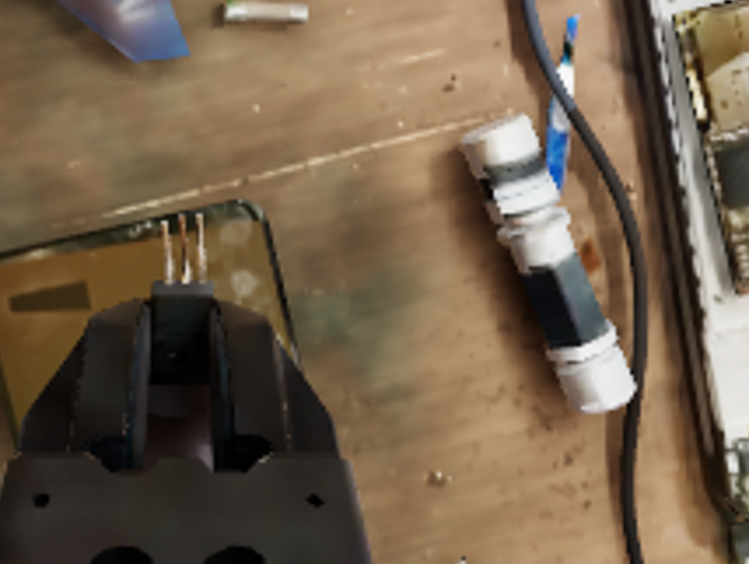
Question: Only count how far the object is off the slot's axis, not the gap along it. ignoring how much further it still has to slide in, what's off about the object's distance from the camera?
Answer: it's too far

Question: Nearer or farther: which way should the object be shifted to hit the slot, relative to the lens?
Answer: Nearer

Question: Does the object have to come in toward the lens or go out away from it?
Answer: in

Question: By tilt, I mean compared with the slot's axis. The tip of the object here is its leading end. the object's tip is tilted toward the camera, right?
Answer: no

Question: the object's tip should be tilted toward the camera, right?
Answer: yes

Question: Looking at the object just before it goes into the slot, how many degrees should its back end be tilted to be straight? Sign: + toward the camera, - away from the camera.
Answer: -3°
